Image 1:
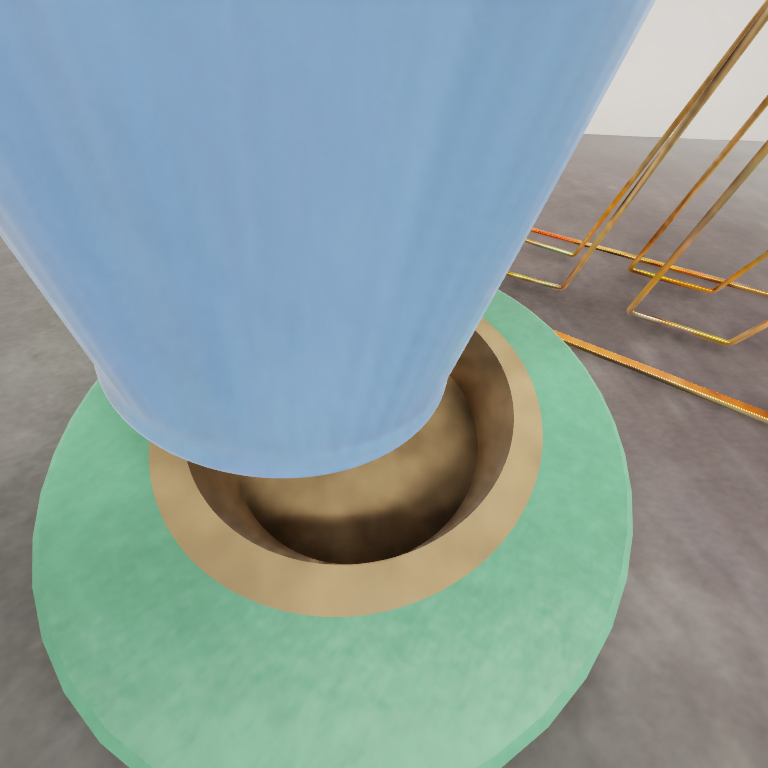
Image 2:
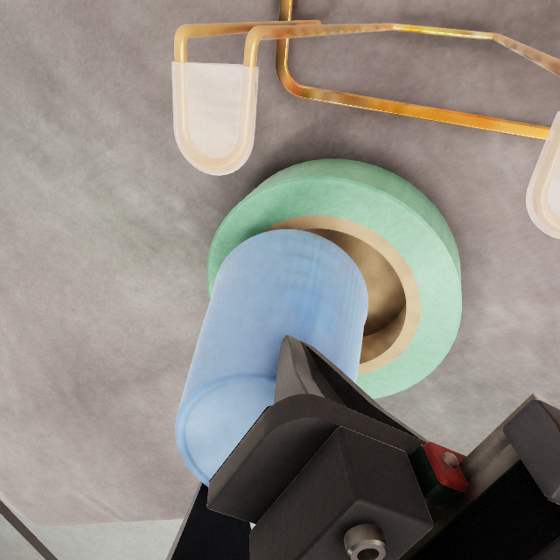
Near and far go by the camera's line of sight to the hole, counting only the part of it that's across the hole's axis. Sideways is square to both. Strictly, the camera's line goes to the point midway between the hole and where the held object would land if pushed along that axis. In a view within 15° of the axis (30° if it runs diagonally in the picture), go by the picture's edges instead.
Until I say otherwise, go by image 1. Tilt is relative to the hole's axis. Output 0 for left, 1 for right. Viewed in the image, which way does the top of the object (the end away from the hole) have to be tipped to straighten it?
0
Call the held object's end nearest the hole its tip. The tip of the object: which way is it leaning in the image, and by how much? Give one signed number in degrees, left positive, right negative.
13°
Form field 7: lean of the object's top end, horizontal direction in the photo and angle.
Right, 13°
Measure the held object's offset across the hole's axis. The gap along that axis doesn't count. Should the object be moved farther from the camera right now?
No
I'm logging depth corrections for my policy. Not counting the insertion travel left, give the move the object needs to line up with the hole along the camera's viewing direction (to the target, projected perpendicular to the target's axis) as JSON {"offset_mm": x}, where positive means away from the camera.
{"offset_mm": -13.0}
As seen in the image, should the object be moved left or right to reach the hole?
Right
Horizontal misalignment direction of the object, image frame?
left
